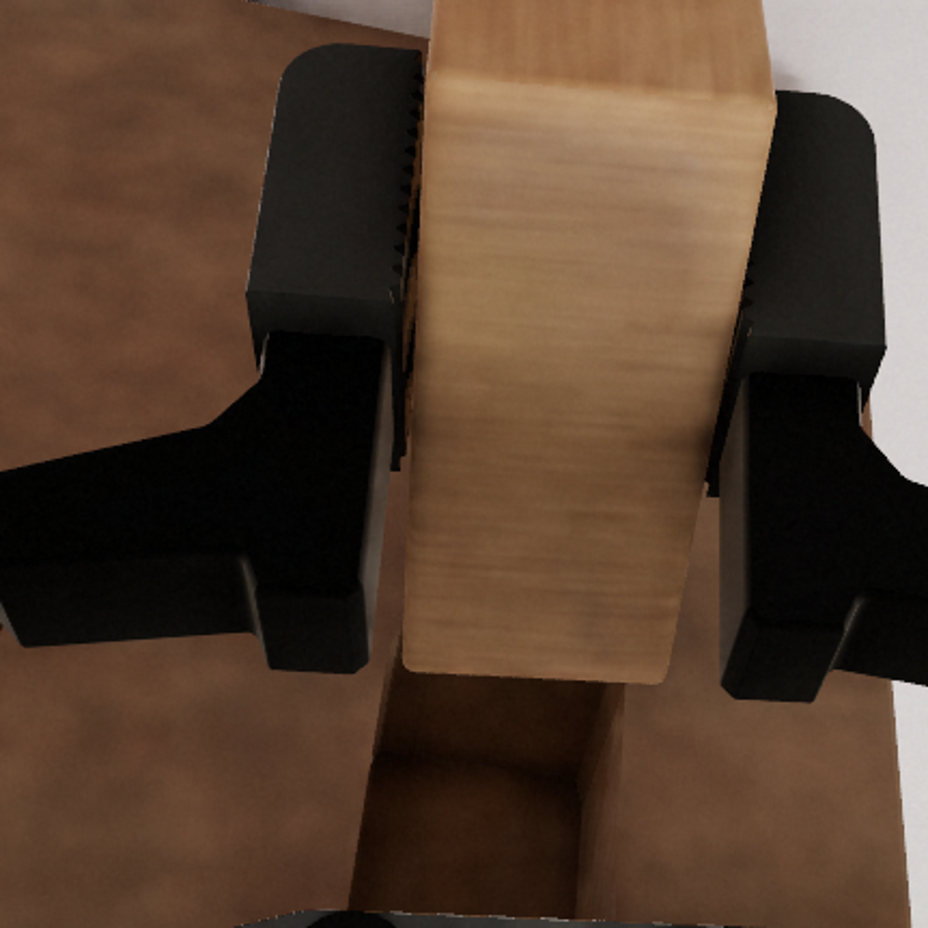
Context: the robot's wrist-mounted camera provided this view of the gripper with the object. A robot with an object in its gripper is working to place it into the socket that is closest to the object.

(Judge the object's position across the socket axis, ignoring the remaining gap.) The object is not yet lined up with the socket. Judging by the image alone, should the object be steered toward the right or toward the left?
Toward the right
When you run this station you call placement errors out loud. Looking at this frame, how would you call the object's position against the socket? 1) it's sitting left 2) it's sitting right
1
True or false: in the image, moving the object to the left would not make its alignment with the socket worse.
False
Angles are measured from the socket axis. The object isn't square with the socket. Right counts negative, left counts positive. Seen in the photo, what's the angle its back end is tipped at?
6°
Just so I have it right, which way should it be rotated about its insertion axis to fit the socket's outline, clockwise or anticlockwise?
Clockwise
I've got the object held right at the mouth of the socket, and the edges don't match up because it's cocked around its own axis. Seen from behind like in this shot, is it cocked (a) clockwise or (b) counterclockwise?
b
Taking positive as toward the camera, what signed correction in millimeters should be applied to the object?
+4.8 mm
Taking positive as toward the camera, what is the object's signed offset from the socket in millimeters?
-4.8 mm
